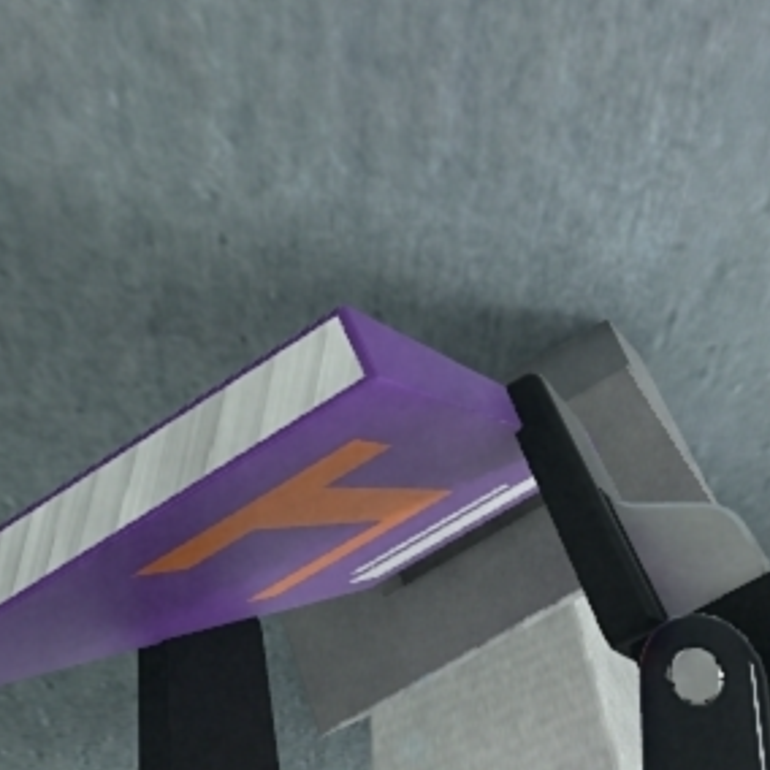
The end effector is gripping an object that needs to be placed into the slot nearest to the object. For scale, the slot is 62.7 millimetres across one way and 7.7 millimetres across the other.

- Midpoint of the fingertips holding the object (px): [354, 481]
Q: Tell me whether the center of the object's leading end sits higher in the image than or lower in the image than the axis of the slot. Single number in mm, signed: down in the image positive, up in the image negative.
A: -2.6
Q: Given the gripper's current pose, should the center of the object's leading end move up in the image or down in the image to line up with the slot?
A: Down
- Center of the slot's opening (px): [482, 522]
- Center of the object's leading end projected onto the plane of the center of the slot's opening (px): [495, 513]
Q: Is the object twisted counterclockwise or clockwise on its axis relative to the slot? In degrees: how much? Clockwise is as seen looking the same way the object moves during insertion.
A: 1° clockwise
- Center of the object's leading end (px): [475, 509]
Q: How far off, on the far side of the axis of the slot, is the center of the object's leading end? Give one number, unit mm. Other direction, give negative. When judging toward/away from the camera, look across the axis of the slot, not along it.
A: -2.9
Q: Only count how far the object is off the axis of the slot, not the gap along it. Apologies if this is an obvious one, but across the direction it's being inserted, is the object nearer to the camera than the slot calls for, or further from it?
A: nearer
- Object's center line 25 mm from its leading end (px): [435, 511]
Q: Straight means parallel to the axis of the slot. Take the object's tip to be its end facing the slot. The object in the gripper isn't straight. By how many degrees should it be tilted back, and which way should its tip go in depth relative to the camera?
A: 2°, tip toward the camera
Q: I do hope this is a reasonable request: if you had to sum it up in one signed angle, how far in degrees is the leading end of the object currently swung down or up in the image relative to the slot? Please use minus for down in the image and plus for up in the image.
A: +4°
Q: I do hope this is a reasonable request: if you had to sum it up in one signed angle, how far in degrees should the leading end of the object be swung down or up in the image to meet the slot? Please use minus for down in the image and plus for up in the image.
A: -4°
